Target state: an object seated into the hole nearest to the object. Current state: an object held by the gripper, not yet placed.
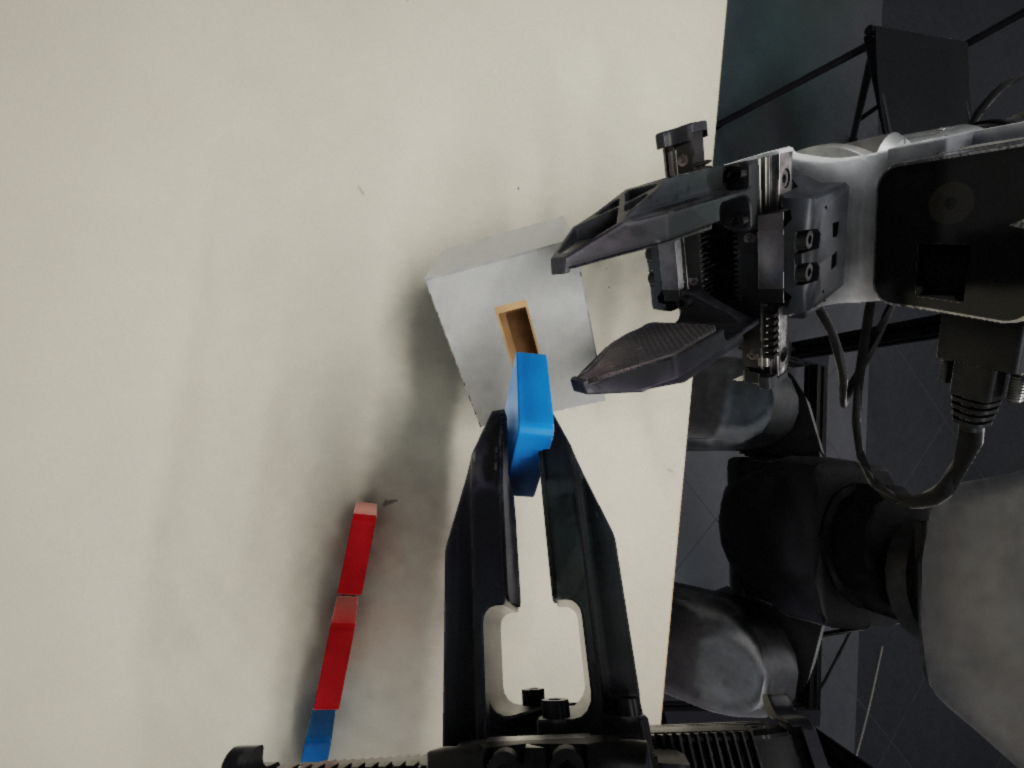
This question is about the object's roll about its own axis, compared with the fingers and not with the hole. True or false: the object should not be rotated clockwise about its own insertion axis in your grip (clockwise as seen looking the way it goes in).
True

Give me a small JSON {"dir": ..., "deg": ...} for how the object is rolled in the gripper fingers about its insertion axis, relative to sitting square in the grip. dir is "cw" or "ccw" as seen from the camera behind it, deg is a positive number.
{"dir": "cw", "deg": 14.1}

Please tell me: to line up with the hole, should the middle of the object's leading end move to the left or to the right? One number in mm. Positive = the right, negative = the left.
0.4

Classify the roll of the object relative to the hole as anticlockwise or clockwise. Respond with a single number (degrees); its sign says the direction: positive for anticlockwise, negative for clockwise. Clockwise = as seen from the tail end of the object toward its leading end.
-23.2

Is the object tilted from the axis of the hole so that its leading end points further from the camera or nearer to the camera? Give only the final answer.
Nearer

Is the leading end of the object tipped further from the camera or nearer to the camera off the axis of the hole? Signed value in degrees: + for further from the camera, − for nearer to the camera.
-12.4

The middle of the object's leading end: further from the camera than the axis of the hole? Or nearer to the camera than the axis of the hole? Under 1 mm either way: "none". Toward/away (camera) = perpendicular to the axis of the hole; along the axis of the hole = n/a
Further

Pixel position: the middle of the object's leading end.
(523, 387)

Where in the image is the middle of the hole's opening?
(523, 350)

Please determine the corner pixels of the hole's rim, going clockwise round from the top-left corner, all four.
(498, 313), (525, 306), (546, 384), (521, 389)

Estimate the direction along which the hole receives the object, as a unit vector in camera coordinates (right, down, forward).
[0.01, -0.52, 0.86]

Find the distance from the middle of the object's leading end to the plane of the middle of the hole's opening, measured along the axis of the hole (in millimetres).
22.5 mm

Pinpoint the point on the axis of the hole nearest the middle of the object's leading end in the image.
(524, 381)

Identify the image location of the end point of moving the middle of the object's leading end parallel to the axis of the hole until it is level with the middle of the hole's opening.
(522, 356)

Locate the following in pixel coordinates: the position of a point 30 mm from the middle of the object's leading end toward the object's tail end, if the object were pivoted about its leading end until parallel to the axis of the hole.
(524, 445)

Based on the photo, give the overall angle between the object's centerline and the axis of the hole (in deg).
12.5°
